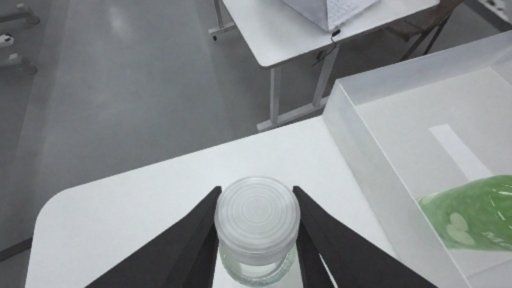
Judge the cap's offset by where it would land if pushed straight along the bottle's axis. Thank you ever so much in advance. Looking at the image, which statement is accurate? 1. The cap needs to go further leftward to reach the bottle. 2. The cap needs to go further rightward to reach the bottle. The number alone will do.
1

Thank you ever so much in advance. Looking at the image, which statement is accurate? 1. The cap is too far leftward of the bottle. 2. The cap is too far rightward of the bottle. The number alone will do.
2

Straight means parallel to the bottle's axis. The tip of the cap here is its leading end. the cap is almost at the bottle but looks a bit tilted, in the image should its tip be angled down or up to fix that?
its tip should be angled up.

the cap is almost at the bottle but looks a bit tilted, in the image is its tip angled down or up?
its tip is angled down.

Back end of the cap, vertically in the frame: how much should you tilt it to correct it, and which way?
21°, down

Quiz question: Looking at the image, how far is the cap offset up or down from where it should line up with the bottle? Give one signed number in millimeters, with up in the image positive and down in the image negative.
+7.6 mm
